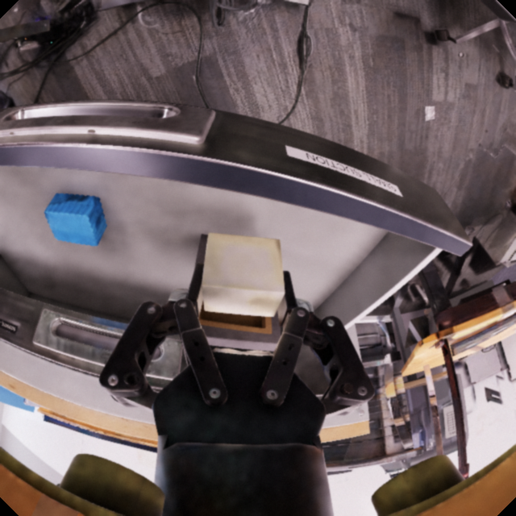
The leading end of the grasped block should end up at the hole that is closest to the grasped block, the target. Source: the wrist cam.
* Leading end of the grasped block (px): (239, 288)
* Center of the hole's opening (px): (234, 299)
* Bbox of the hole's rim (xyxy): [199, 271, 265, 328]
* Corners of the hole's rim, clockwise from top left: (205, 271), (264, 281), (265, 328), (199, 320)
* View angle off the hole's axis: 30°
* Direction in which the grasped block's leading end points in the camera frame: [-0.15, 0.58, 0.80]
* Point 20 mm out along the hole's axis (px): (238, 288)
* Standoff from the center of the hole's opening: 23.1 mm
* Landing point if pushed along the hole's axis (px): (234, 302)
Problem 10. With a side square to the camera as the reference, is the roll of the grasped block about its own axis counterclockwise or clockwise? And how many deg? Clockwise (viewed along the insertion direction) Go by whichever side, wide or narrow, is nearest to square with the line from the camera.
Counterclockwise, 7°
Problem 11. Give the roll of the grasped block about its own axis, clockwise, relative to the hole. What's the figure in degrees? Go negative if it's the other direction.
-1
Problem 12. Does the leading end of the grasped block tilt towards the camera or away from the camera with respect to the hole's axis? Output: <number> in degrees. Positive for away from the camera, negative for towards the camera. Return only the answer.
5
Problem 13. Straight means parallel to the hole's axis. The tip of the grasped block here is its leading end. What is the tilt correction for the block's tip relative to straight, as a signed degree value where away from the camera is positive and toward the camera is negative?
-5°
